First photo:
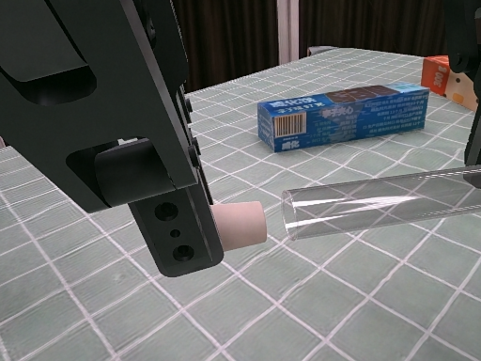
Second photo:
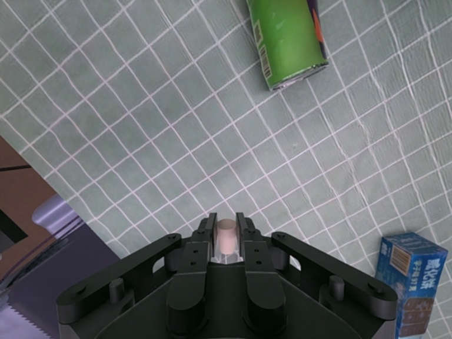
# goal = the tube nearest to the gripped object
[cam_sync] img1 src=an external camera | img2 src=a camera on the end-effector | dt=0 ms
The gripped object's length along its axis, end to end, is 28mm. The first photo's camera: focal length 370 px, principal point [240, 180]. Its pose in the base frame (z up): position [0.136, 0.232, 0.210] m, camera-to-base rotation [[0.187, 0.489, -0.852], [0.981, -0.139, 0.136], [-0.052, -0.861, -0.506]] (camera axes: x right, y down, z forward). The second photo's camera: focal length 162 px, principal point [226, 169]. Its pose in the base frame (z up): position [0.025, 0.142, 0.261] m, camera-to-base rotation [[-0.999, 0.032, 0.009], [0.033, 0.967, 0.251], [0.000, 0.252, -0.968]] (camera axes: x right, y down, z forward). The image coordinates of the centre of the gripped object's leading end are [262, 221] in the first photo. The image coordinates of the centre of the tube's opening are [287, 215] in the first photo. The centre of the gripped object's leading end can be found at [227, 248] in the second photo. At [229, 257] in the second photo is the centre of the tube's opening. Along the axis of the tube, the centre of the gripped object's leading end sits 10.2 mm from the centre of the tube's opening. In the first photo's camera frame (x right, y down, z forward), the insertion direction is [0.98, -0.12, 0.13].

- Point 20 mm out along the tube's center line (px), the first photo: [235, 222]
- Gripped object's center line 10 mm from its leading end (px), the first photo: [236, 225]
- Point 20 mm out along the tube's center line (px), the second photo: [228, 240]
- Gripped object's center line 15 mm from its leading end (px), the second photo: [226, 235]
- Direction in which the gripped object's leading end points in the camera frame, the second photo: [0.02, 0.97, 0.25]
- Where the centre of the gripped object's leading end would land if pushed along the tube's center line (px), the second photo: [227, 257]
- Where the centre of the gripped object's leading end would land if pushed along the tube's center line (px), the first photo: [288, 217]
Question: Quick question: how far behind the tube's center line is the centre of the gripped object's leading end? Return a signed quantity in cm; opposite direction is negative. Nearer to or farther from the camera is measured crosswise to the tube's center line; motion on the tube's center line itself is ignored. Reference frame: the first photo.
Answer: -0.16
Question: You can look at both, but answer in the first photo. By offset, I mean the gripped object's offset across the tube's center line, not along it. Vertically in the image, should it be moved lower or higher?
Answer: Higher
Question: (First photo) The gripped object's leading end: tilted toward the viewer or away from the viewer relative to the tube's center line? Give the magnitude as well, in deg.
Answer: 1° toward
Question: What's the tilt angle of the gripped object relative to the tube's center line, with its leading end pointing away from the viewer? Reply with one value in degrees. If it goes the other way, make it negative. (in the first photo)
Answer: -1
